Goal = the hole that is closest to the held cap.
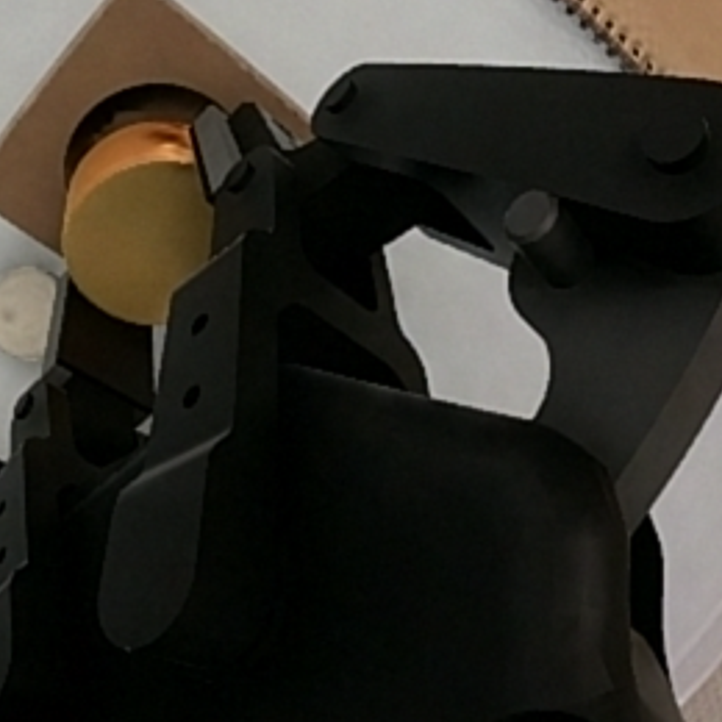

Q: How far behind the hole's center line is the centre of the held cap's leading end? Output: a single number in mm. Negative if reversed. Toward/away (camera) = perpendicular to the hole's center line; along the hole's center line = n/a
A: 7.3
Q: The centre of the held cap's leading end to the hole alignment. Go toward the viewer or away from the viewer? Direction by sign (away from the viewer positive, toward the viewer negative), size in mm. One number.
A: -7.3
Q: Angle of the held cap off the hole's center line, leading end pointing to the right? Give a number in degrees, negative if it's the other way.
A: 0
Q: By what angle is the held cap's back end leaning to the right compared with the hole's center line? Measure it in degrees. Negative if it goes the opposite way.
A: 0
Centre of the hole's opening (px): (157, 173)
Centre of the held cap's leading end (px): (158, 206)
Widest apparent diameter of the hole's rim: 185 px
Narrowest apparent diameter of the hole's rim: 169 px
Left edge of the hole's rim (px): (65, 184)
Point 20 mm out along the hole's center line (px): (162, 214)
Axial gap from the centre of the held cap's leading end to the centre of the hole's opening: 2.1 mm
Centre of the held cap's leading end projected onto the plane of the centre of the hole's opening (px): (157, 202)
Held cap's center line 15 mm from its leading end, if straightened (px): (162, 240)
